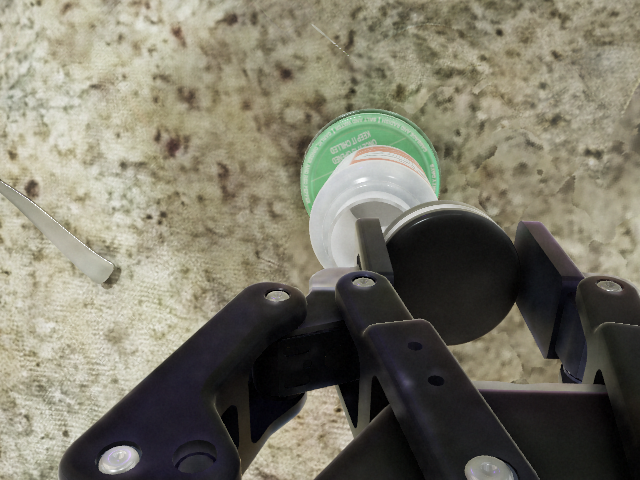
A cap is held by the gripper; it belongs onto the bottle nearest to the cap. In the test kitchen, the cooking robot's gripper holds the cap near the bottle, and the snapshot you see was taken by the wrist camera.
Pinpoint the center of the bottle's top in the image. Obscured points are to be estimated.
(374, 244)

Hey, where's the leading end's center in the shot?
(440, 265)

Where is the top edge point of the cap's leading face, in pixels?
(444, 199)

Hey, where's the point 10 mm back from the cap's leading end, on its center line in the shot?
(446, 276)

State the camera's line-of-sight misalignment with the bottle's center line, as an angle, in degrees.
14°

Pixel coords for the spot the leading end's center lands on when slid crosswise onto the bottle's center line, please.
(373, 261)

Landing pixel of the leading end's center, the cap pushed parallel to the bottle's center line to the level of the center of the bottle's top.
(434, 247)

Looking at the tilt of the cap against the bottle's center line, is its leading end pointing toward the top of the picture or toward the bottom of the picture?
Up

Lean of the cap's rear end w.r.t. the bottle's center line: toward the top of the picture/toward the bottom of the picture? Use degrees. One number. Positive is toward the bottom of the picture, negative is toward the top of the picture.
3

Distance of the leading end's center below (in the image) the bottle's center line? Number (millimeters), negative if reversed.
1
